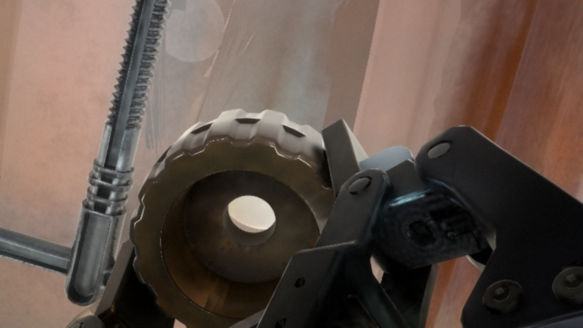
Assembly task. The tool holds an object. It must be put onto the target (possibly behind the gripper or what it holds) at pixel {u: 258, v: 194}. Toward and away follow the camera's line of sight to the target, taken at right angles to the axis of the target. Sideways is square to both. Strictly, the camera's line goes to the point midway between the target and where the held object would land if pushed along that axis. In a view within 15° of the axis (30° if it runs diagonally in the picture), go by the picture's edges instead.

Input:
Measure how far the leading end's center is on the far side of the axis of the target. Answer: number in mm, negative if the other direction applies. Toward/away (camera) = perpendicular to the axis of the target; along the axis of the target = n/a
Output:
2.5

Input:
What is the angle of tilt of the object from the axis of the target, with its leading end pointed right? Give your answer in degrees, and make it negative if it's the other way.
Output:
-1

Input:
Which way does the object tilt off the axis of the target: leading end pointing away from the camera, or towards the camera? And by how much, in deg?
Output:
Away, 5°

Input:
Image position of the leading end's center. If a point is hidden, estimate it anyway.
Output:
(253, 207)

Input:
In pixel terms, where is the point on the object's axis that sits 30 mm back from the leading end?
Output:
(241, 244)

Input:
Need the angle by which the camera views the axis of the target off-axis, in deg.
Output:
23°

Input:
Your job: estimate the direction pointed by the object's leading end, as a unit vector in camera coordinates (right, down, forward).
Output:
[0.05, -0.25, 0.97]

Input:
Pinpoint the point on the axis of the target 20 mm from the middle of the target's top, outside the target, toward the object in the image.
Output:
(248, 220)

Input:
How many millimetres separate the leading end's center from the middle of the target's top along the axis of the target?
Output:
5.3 mm

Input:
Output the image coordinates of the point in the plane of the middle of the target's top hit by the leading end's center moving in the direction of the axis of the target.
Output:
(256, 201)
